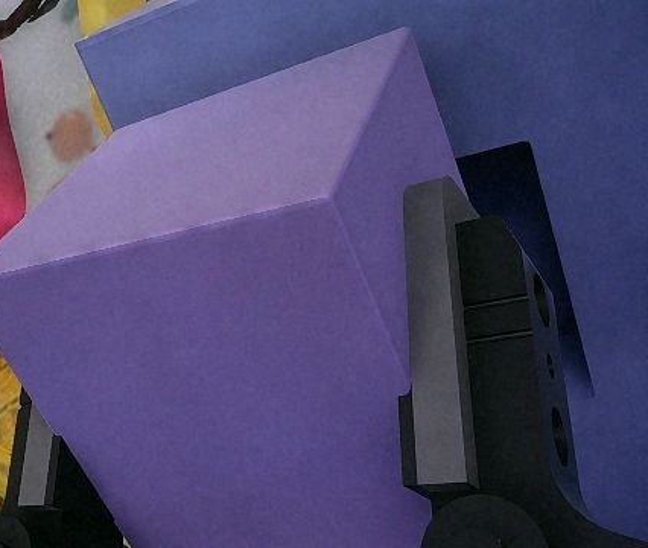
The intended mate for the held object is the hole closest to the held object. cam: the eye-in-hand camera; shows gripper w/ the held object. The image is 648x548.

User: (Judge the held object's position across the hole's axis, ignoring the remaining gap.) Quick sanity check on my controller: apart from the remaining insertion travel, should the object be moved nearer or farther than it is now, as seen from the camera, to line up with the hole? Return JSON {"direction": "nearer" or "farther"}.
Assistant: {"direction": "farther"}

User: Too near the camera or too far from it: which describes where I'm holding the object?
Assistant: Too near the camera.

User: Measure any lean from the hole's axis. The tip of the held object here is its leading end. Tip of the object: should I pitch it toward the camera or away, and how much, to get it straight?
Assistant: Away, 6°

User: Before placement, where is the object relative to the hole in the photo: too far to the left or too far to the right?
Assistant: It's too far to the left.

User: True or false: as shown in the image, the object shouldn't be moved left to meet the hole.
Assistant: True

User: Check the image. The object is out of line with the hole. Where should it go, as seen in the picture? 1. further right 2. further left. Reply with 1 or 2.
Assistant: 1
